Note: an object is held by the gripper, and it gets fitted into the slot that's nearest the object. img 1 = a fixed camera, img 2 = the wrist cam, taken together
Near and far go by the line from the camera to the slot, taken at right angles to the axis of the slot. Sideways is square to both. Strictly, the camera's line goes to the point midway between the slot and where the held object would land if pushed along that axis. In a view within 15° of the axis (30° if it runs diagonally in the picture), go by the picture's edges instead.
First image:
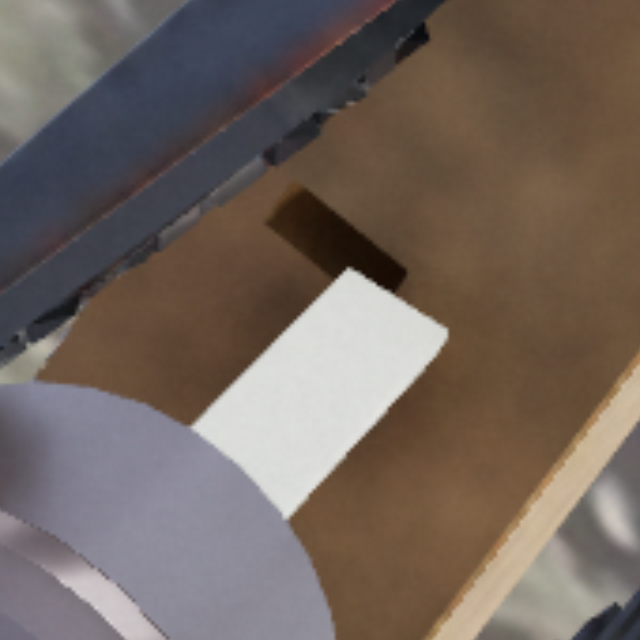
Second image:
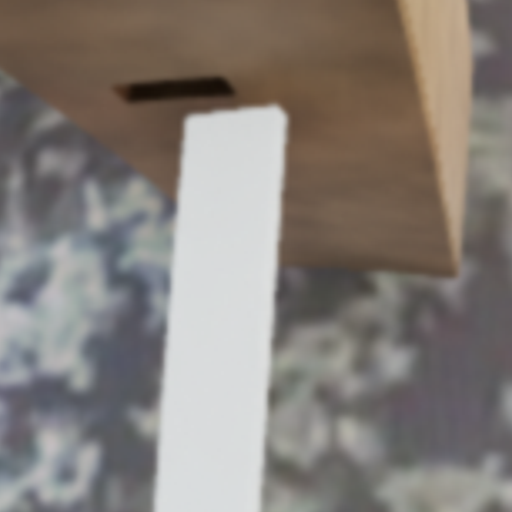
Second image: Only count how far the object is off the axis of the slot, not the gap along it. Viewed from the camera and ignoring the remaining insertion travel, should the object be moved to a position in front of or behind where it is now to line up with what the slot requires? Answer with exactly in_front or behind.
behind
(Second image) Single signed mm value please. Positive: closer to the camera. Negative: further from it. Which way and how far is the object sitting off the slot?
2.5
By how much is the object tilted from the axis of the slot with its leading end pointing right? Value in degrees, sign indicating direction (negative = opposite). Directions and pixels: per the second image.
0
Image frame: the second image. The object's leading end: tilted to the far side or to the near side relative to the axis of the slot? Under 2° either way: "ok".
far side
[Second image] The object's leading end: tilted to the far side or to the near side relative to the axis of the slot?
far side
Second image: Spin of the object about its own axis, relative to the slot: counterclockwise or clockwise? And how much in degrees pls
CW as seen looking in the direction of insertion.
6° counterclockwise
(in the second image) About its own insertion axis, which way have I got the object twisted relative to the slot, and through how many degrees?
Counterclockwise, through 6 degrees.
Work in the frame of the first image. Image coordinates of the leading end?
(392, 311)
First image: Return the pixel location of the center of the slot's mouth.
(335, 246)
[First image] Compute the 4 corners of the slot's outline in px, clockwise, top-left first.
(293, 178), (410, 271), (378, 315), (262, 222)
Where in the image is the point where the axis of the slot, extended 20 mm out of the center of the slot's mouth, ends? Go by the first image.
(201, 369)
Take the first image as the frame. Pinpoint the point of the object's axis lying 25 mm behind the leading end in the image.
(268, 442)
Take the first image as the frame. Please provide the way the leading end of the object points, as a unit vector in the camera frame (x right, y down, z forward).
[0.33, -0.25, 0.91]
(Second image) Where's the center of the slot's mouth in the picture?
(173, 89)
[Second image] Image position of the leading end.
(236, 115)
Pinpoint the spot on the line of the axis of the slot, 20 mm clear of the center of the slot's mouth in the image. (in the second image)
(153, 319)
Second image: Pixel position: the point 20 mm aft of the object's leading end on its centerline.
(217, 349)
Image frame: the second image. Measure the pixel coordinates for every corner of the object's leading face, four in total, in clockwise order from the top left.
(184, 115), (279, 103), (287, 116), (195, 126)
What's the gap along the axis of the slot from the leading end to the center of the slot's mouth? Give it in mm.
3.1 mm
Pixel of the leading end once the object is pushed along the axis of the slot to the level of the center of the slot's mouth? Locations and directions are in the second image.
(238, 81)
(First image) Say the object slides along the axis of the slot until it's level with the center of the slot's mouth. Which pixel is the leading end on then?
(411, 292)
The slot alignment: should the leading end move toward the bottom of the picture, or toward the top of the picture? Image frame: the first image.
up
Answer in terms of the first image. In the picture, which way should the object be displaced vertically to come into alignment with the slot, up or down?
Up
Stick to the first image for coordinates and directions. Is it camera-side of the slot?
Yes.
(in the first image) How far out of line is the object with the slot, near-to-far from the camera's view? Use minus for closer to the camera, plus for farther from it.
-1.7 mm
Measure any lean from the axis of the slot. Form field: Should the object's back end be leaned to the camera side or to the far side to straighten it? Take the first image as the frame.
The back end should be leaned 8° to the far side.
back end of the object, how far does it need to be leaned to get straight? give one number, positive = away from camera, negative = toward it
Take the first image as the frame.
+8°
